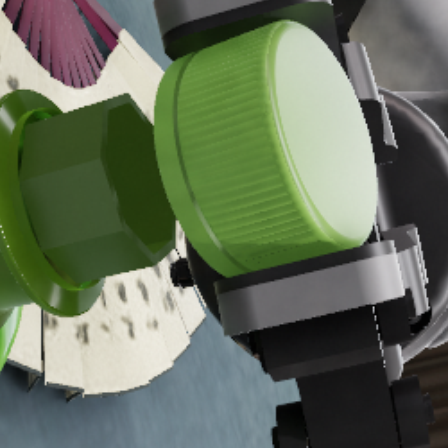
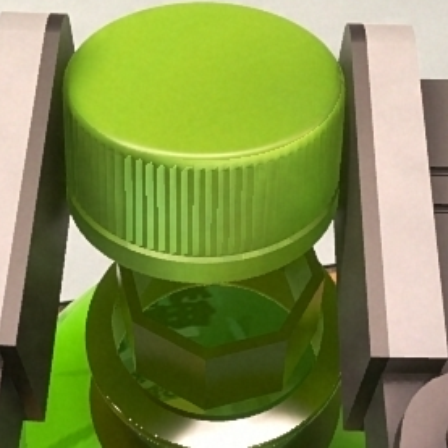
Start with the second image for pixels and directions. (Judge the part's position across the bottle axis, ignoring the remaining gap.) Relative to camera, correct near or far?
Near

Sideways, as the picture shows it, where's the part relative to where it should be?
Too far left

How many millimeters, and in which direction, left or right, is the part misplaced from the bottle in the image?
2 mm, left

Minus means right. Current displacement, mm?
2 mm

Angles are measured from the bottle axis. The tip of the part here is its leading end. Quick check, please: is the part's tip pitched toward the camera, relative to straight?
Yes

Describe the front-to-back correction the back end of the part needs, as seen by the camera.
Leaning toward the camera
